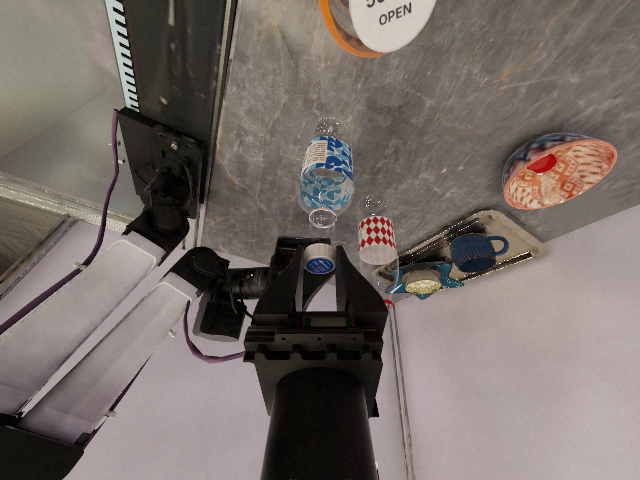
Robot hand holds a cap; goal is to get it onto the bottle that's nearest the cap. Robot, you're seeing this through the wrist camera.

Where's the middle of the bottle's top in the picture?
(321, 230)
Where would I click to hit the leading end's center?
(319, 253)
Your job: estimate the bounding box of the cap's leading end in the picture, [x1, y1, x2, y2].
[304, 243, 335, 262]
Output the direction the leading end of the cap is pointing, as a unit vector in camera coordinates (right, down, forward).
[0.00, -0.76, 0.64]
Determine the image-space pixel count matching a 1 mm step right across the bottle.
1.0
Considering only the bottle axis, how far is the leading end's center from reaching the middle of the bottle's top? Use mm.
28.3 mm
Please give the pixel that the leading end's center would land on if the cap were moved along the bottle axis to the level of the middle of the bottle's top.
(321, 230)
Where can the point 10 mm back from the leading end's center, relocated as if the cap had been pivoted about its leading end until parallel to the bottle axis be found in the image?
(319, 262)
